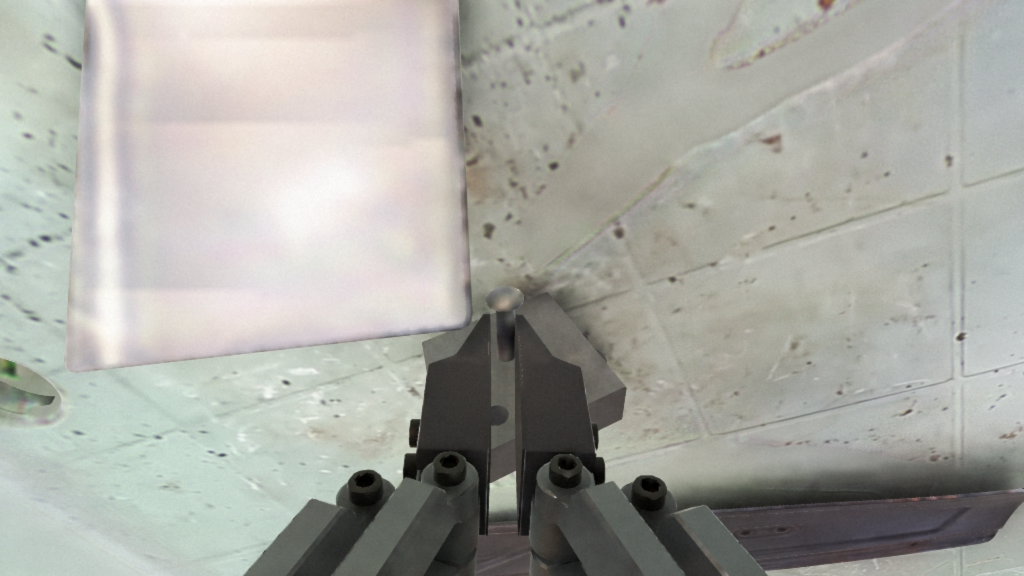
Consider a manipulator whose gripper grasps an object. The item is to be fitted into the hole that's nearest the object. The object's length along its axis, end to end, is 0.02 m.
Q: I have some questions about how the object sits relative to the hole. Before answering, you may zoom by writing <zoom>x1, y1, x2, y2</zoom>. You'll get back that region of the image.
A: <zoom>400, 220, 620, 440</zoom>
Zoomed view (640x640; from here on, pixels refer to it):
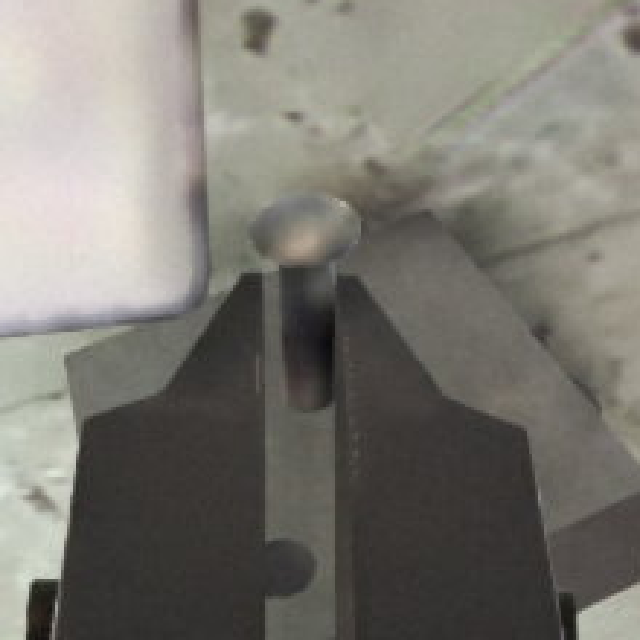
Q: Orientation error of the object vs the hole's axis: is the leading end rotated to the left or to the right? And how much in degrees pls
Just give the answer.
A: left, 1°
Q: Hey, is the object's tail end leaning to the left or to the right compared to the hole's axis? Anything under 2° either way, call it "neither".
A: neither
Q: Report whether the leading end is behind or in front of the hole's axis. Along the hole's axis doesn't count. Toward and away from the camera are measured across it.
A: in front
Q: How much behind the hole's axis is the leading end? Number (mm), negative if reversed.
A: -1.6
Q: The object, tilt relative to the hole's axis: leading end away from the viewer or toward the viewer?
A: toward
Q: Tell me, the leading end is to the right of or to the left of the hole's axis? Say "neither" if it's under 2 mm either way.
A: right
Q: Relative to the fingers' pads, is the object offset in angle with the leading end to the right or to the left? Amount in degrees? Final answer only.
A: right, 3°
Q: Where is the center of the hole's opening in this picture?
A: [280, 568]
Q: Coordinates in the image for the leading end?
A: [310, 396]
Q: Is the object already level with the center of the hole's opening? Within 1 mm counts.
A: no
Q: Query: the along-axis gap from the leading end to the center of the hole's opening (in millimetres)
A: 27.4 mm
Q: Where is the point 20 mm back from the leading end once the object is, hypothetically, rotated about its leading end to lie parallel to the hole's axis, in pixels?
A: [303, 235]
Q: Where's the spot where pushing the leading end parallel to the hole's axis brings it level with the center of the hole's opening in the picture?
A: [318, 580]
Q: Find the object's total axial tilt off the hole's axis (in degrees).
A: 9°
